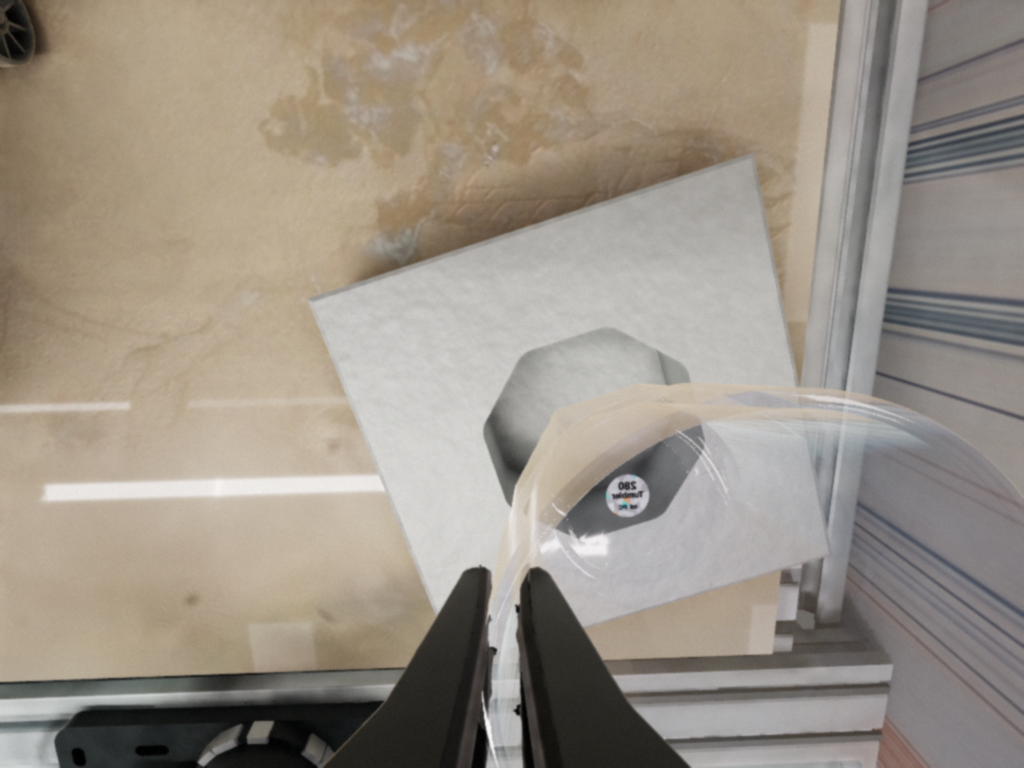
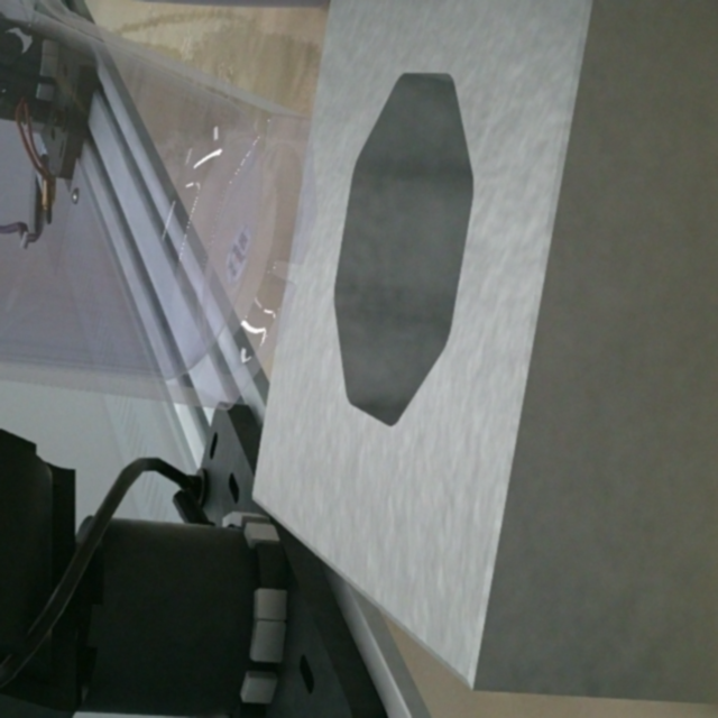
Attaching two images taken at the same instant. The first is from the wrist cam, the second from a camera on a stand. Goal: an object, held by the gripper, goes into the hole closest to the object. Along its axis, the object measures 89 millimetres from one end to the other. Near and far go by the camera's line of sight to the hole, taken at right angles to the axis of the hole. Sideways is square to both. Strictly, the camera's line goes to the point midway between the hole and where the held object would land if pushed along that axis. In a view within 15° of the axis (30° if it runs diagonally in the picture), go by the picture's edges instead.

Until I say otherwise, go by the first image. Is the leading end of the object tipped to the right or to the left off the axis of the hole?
left
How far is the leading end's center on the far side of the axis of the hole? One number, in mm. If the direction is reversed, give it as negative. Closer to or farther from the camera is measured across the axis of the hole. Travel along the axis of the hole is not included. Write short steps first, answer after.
The first image: leading end at [624, 492], hole at [595, 438]
The second image: leading end at [252, 258], hole at [397, 245]
Let g be the gap along the axis, d the offset away from the first image's camera, and s the offset to the right in the first image
s ≈ 0.2 mm
In the first image it looks 18.0 mm out along the axis: 0.37 g + 0.93 d = 18.0
In the second image it looks 28.7 mm out along the axis: 0.94 g - 0.05 d - 0.35 s = 28.7
Solving: g = 31.0 mm, d = 7.0 mm
Answer: 7.0
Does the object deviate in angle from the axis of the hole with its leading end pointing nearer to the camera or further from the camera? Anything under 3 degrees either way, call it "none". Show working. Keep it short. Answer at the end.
Leading end at [624, 492]
50 mm back along its center line: [683, 566]
If it were straight, that would be at [680, 595]
The difference has a component of 23.5 px nearer to the camera
At about 4.23 px/mm, that's 23.5 / 4.23 = 5.6 mm
Its back end leans asin(5.6 / 50) = 6° that way, so its leading end points further from the camera
Answer: further
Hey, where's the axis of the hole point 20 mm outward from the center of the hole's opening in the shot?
[606, 459]
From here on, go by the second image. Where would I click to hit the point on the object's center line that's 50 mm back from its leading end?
[14, 193]
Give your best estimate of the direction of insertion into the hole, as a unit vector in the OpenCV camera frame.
[0.93, 0.12, 0.34]
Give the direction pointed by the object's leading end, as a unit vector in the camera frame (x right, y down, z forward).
[0.89, 0.23, 0.39]
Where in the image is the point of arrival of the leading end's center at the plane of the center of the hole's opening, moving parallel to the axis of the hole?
[394, 278]
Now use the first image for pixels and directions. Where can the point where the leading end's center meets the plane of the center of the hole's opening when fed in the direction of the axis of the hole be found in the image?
[604, 454]
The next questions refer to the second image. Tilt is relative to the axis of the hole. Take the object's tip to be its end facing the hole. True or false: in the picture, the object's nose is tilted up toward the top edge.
False
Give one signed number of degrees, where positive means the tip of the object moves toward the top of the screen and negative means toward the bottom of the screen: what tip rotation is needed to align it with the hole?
7
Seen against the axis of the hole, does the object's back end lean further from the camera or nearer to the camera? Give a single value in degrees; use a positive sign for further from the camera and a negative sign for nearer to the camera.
-3
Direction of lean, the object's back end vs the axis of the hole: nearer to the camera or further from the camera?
nearer
